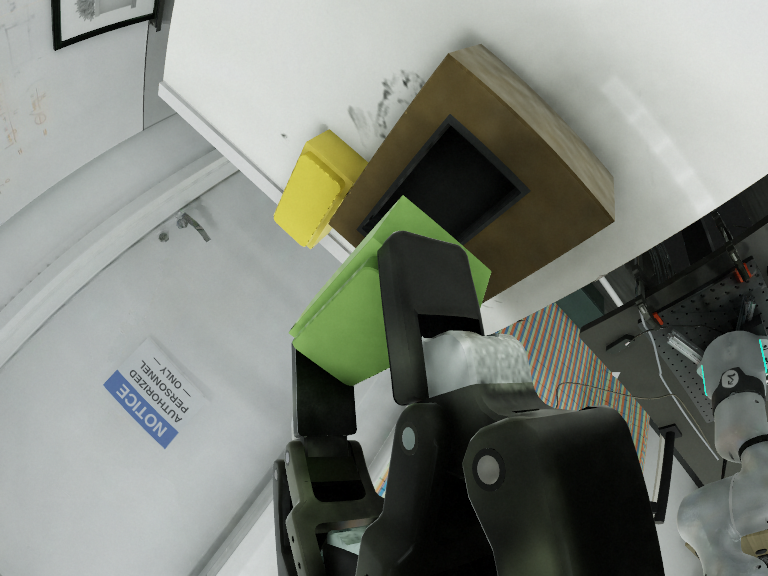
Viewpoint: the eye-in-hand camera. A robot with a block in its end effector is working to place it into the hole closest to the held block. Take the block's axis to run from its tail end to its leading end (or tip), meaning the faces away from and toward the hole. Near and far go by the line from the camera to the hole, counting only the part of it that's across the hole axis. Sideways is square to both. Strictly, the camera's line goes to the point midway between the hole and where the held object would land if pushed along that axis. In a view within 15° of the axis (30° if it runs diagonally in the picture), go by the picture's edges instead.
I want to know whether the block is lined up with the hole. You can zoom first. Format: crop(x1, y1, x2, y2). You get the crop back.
crop(260, 60, 590, 390)
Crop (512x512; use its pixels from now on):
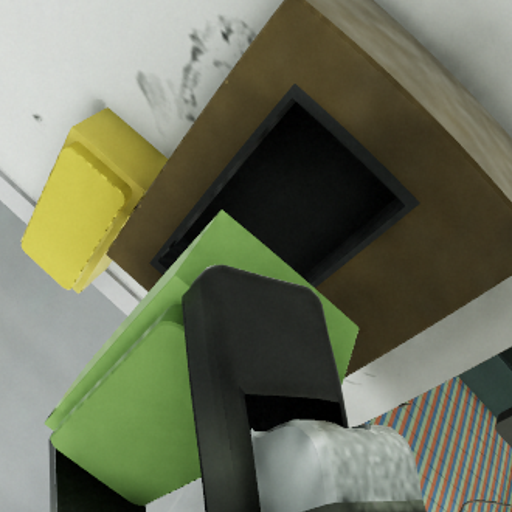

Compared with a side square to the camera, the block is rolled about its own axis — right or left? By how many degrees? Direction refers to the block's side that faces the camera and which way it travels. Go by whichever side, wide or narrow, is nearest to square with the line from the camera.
Right, 13°

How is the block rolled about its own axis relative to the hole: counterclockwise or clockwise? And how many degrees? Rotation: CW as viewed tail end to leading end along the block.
Clockwise, 1°

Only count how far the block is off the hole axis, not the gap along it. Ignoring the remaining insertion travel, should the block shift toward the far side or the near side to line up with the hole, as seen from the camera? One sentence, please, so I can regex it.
It should shift toward the near side.

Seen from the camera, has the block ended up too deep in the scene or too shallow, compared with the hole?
Too deep

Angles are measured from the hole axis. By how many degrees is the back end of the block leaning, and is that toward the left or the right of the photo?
6°, toward the right.

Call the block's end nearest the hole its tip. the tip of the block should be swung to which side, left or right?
right
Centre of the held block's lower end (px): (198, 350)
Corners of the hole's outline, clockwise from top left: (291, 97), (405, 206), (243, 338), (157, 261)
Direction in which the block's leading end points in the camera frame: [0.39, -0.67, 0.64]

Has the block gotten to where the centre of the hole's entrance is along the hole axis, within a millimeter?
No
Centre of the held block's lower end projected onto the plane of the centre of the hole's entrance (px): (264, 264)
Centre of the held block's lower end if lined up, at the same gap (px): (195, 319)
